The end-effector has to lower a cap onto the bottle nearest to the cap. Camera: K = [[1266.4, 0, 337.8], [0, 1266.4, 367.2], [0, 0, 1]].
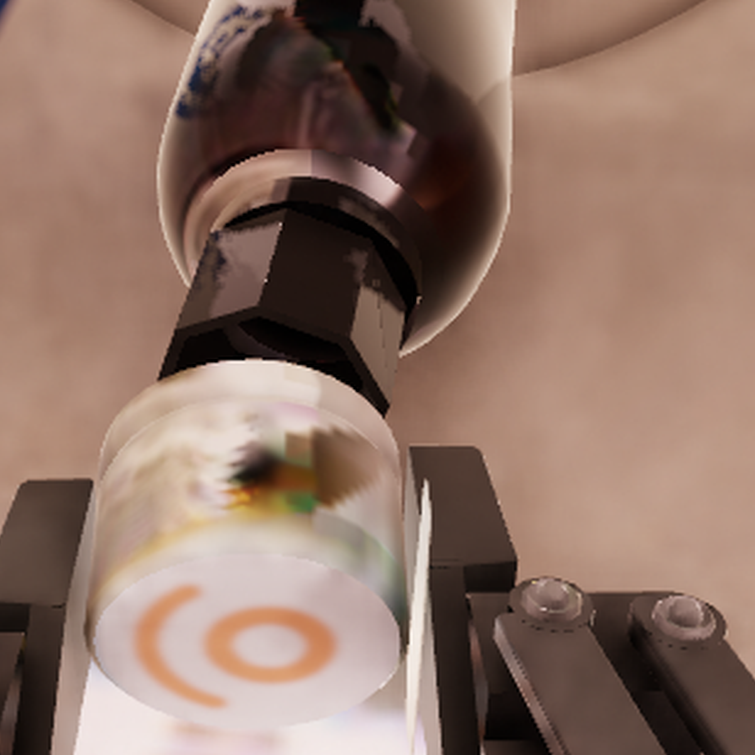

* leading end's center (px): x=252, y=473
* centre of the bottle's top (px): x=269, y=399
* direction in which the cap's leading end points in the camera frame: [-0.03, -0.69, 0.73]
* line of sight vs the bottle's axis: 45°
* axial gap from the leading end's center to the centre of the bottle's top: 11.4 mm
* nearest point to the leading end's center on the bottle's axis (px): x=249, y=475
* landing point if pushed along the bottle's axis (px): x=271, y=397
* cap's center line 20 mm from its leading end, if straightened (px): x=211, y=632
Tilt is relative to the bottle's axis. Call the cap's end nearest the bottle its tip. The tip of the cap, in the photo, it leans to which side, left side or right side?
left
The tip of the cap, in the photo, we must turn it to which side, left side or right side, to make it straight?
right
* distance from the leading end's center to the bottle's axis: 0.4 mm
